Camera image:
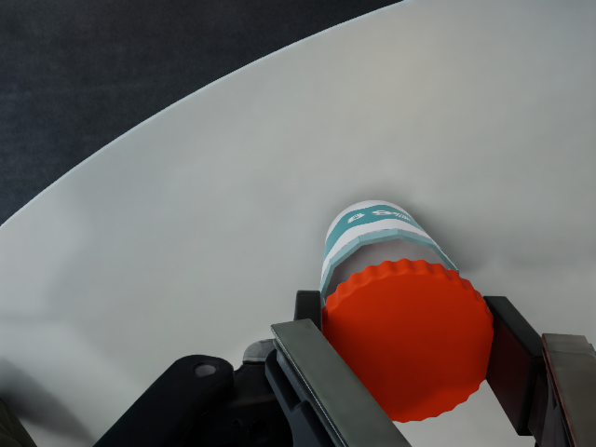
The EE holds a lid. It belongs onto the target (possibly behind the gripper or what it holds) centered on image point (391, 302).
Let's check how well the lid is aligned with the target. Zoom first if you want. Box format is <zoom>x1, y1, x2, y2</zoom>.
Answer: <zoom>260, 110, 590, 440</zoom>
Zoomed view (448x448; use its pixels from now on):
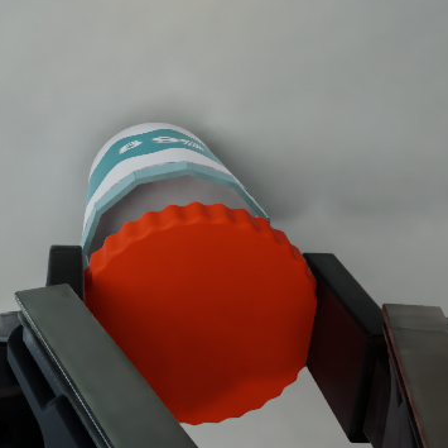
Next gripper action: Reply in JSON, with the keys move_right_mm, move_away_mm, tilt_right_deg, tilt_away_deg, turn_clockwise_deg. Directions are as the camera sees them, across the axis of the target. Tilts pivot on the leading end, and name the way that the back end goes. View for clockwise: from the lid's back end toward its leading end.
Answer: {"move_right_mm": 0.2, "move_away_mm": -4.3, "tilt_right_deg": 1, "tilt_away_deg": -3, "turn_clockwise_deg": 0}
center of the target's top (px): (177, 261)
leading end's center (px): (192, 308)
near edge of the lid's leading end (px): (158, 205)
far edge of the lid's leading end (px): (221, 399)
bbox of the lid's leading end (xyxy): [74, 200, 312, 403]
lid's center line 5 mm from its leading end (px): (195, 321)
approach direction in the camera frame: [0.01, -0.32, 0.95]
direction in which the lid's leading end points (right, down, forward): [0.02, -0.37, 0.93]
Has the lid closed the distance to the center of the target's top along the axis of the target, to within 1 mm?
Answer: no
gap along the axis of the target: 14.1 mm
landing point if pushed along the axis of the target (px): (182, 277)
